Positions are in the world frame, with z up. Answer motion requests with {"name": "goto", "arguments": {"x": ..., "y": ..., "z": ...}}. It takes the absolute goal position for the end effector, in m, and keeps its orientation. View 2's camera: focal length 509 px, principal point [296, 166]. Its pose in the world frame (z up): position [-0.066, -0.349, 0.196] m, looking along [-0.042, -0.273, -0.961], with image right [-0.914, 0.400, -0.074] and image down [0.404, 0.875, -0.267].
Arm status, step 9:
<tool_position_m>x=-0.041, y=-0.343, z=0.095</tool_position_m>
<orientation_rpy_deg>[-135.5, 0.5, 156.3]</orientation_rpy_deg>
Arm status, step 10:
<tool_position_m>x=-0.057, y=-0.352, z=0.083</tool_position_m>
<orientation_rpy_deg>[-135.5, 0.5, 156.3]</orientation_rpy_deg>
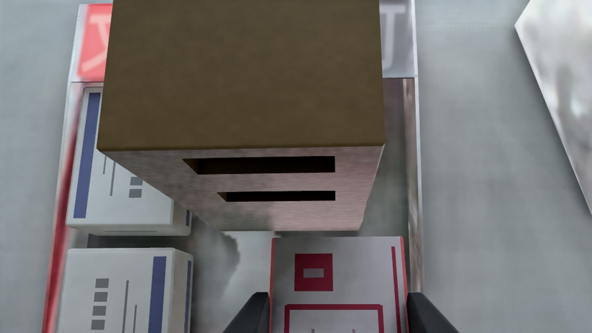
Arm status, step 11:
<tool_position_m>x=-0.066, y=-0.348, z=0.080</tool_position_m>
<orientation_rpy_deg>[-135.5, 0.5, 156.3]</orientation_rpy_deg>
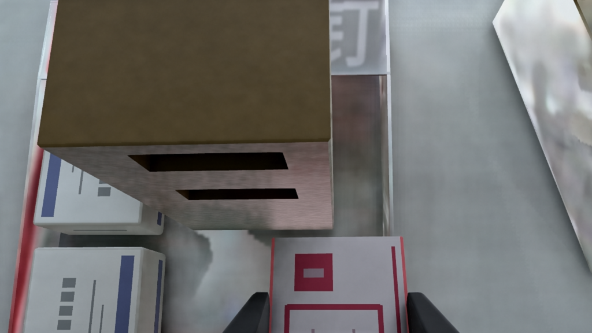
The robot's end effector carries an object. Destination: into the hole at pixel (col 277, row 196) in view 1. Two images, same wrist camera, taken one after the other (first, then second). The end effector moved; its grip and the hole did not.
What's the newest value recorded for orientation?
[-135.5, 0.5, 156.3]

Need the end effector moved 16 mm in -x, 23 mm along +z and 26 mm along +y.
{"name": "goto", "arguments": {"x": -0.082, "y": -0.322, "z": 0.103}}
